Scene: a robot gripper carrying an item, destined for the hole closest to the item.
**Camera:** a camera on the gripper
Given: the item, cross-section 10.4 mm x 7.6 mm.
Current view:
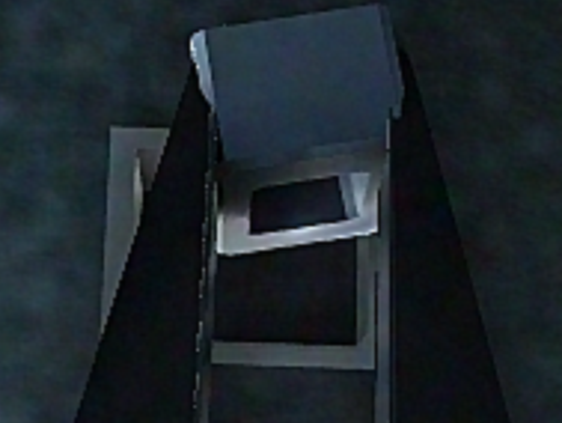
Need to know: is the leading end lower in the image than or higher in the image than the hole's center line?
Higher

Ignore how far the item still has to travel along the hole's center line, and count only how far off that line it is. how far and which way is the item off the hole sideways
2 mm right

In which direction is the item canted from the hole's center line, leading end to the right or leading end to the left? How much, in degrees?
0°

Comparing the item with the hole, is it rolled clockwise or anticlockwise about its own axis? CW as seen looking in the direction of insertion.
Anticlockwise

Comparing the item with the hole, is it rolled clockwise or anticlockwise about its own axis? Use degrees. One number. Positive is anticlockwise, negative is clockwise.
11

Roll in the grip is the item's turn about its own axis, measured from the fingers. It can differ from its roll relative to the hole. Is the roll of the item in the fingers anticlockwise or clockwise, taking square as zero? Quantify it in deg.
11° anticlockwise

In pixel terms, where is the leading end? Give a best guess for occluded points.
(288, 184)

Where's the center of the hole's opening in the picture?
(250, 245)

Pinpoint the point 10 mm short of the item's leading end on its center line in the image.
(295, 137)

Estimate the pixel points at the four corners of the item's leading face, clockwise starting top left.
(193, 137), (362, 111), (386, 232), (213, 259)

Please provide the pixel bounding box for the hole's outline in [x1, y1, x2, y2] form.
[127, 148, 369, 346]

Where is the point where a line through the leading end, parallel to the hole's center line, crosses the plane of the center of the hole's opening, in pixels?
(284, 219)
